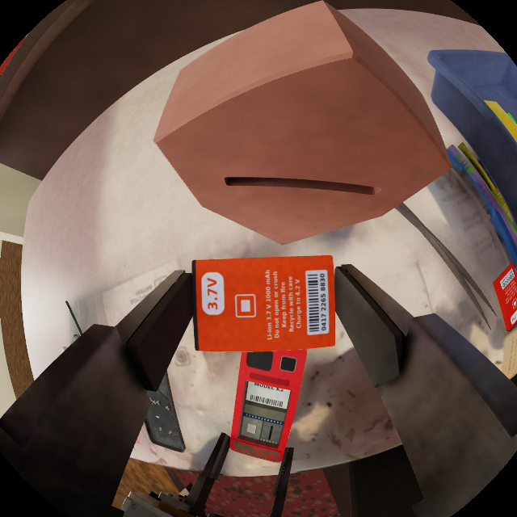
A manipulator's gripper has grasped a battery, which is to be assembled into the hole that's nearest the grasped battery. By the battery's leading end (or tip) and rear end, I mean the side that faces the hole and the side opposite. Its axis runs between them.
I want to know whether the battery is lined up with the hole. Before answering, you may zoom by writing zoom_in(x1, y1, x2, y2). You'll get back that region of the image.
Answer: zoom_in(180, 160, 480, 460)
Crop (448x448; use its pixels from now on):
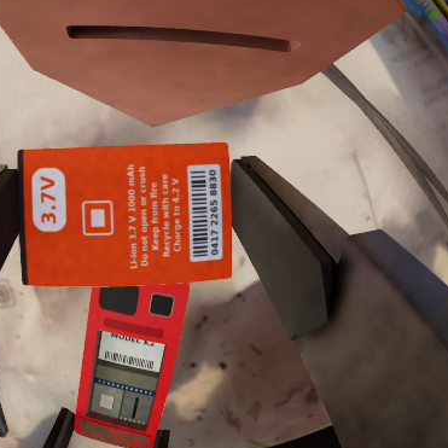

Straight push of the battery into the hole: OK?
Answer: No. Tilt the battery's rear end 4° left, pivoting on its leading end. Move the battery 1.5 cm right and 1.4 cm towards the camera. Then slide it straight in.
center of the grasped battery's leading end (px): (123, 146)
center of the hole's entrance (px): (189, 36)
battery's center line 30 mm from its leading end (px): (126, 268)
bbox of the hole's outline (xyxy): [64, 25, 303, 53]
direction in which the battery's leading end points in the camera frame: [-0.03, -0.99, 0.12]
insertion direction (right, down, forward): [0.04, -0.99, 0.14]
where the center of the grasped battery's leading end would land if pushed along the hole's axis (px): (126, 60)
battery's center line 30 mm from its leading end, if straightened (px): (118, 269)
